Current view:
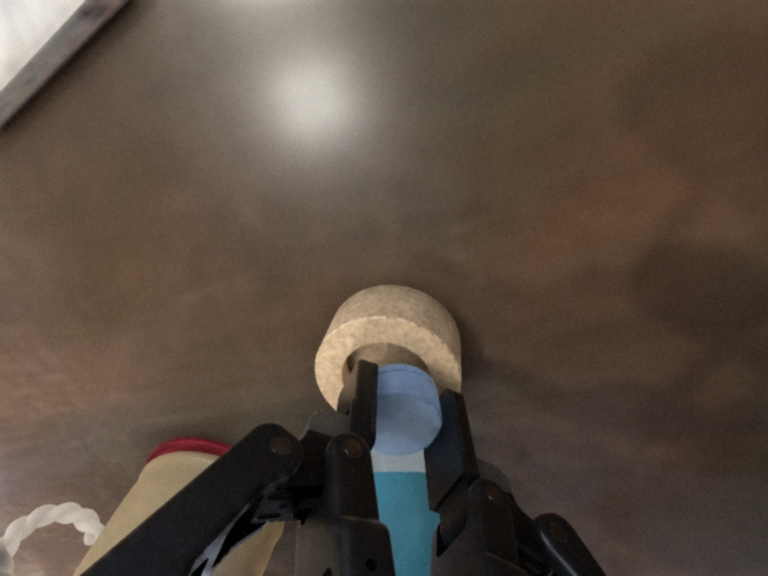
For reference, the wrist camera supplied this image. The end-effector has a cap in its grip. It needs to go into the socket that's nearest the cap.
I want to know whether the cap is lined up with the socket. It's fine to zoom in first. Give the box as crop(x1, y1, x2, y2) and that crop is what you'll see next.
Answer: crop(290, 270, 500, 480)
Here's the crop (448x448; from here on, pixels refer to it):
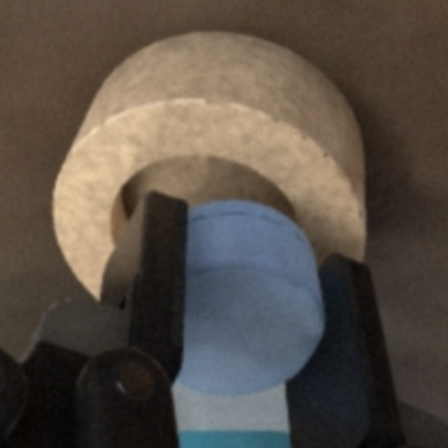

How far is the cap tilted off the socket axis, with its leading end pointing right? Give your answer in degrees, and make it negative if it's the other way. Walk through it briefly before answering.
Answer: Leading end at (228, 269)
10 mm back along its center line: (231, 308)
If it were straight, that would be at (221, 310)
The difference has a component of 9.6 px right
At about 5.92 px/mm, that's 9.6 / 5.92 = 1.6 mm
Its rear end leans asin(1.6 / 10) = 9° that way, so its leading end points left
So: -9

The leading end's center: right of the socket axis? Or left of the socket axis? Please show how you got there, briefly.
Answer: Leading end at (228, 269), socket at (204, 235)
Gap along the axis ≈ 7.2 mm
Pushed straight in, it lands at (233, 242)
Its miss has a component of 29.2 px right
Scale that way ≈ 5.37 px/mm
Offset = 29.2 / 5.37 = 5.4 mm
So: Right

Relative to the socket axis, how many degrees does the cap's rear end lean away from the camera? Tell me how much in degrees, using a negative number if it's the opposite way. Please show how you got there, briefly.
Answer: Leading end at (228, 269)
10 mm back along its center line: (231, 308)
If it were straight, that would be at (221, 310)
The difference has a component of 2.9 px closer to the camera
At about 4.33 px/mm, that's 2.9 / 4.33 = 0.7 mm
Its rear end leans asin(0.7 / 10) = 4° that way, so its leading end points farther from the camera
So: -4
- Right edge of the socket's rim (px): (301, 255)
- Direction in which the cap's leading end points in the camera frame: [-0.02, -0.43, 0.90]
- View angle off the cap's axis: 40 deg
